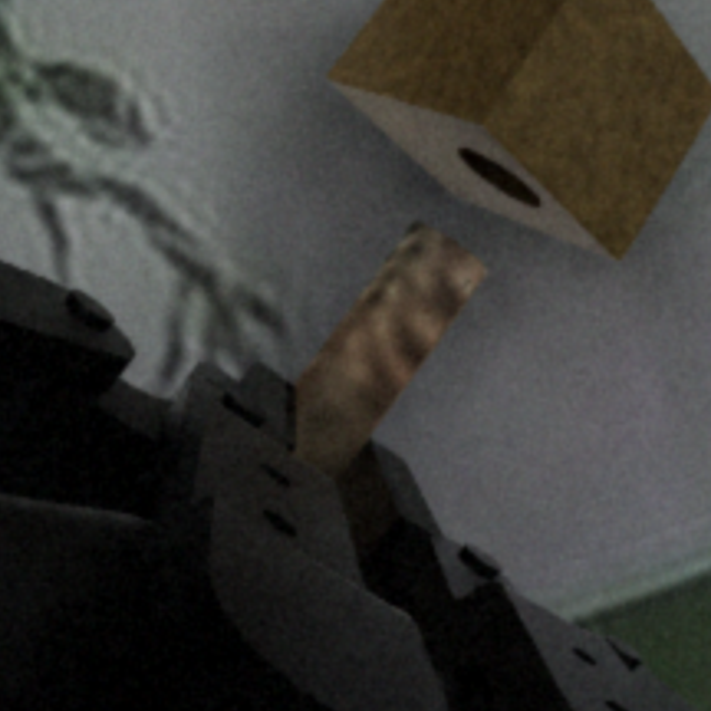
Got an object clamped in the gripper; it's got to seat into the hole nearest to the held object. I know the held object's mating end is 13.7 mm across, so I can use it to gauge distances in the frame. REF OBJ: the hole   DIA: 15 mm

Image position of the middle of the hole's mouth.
x=499, y=177

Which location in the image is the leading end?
x=451, y=244

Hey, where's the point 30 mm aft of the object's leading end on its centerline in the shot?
x=333, y=407

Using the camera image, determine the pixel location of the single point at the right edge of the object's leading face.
x=489, y=270

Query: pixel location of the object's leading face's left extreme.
x=414, y=218

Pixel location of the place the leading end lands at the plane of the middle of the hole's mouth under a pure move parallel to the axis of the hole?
x=496, y=180

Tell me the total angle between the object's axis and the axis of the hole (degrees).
0 degrees
